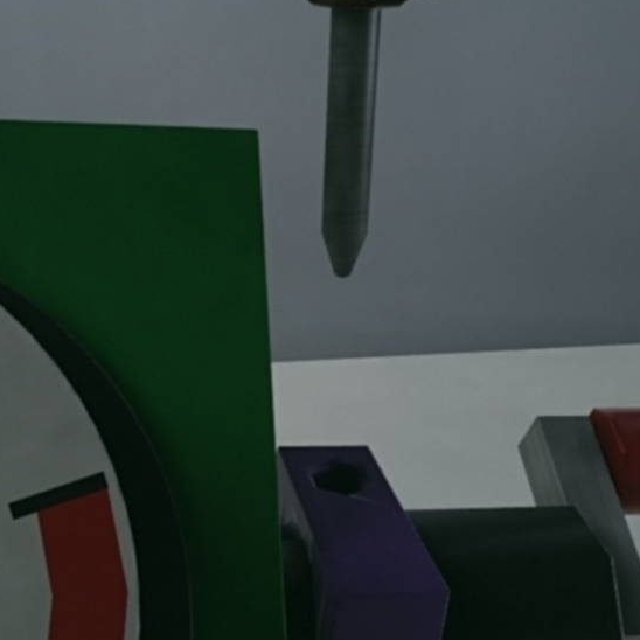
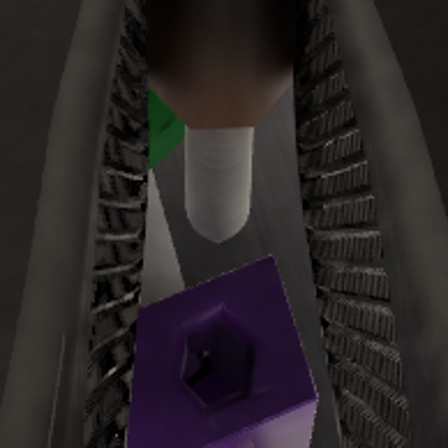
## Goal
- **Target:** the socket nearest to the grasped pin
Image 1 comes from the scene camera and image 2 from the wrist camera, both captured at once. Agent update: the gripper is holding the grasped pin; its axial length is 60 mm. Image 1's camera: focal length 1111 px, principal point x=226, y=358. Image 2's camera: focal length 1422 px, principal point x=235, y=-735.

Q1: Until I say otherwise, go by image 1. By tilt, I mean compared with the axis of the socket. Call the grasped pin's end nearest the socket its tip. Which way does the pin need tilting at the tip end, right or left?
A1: Left
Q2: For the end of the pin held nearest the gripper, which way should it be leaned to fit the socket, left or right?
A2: right
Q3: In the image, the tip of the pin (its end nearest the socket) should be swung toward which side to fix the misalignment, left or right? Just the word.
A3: left
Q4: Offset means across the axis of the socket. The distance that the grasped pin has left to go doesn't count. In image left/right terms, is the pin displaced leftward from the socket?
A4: Yes
